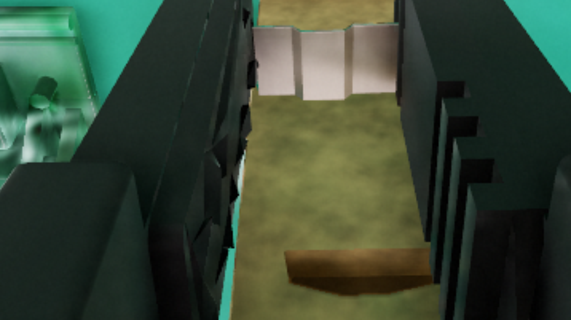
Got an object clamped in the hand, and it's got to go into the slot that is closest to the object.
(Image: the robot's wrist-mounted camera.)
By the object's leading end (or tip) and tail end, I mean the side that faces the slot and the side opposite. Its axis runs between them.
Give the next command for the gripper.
Shift the object 5 mm right and 12 mm closer to the camera. Then slide it straight in.

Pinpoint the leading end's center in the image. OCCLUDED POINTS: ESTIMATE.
(329,89)

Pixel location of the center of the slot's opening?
(368,271)

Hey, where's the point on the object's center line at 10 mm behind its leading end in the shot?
(329,23)

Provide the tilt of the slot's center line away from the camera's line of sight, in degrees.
29

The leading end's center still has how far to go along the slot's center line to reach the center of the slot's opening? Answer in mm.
18 mm

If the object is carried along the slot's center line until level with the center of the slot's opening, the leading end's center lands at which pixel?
(330,184)
